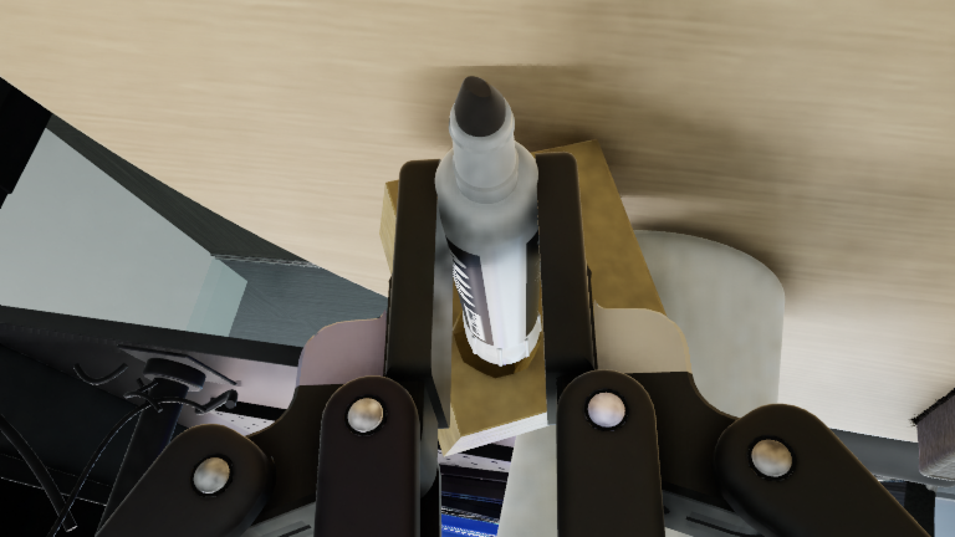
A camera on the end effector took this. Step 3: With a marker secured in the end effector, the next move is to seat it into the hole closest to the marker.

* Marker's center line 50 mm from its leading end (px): [496, 267]
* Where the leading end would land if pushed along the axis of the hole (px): [498, 335]
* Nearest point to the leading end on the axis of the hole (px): [501, 326]
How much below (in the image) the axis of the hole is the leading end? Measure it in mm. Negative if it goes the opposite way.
0.5
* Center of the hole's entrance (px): [497, 333]
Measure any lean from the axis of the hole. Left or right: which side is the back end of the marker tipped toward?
Left
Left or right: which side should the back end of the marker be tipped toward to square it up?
Right
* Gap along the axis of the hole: 6.6 mm
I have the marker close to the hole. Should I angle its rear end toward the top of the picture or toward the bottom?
Top
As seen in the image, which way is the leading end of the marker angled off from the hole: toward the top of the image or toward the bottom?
top
